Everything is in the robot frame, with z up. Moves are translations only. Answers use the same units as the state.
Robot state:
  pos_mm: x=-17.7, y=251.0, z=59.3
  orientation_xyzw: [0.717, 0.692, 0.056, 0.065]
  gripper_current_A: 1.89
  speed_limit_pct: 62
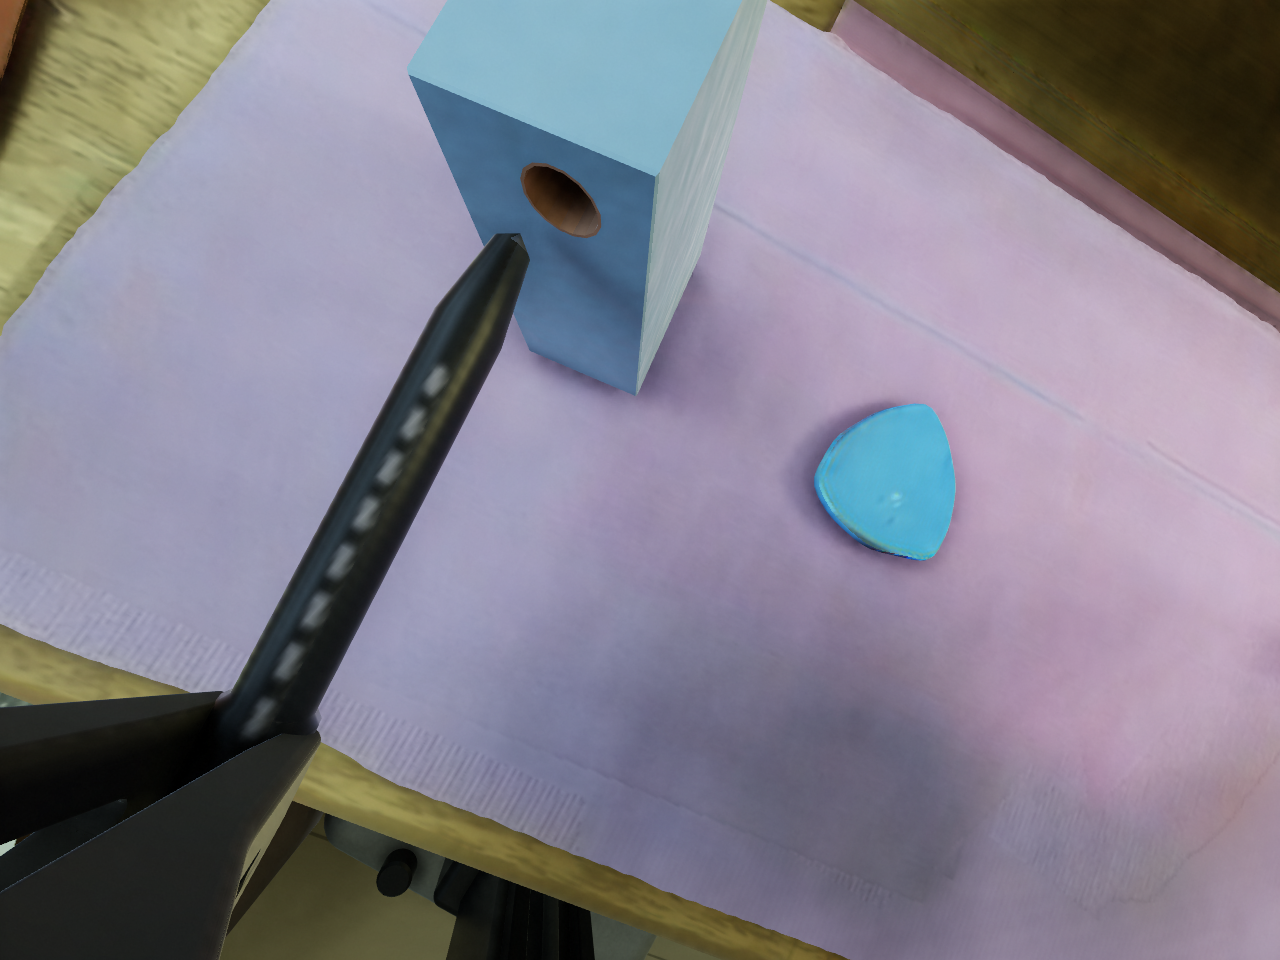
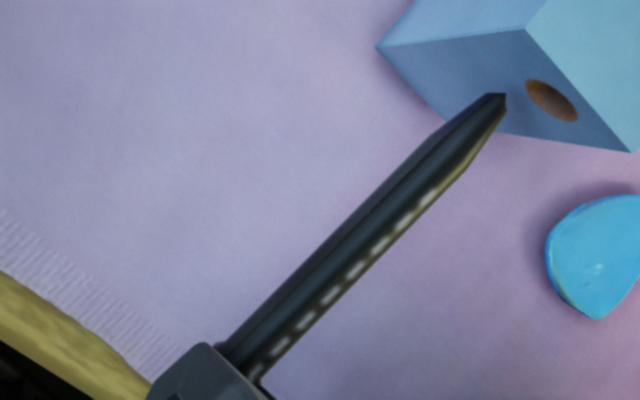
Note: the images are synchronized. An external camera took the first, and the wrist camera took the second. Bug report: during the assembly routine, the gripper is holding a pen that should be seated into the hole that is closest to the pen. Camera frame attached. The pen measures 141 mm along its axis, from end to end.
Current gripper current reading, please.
1.89 A
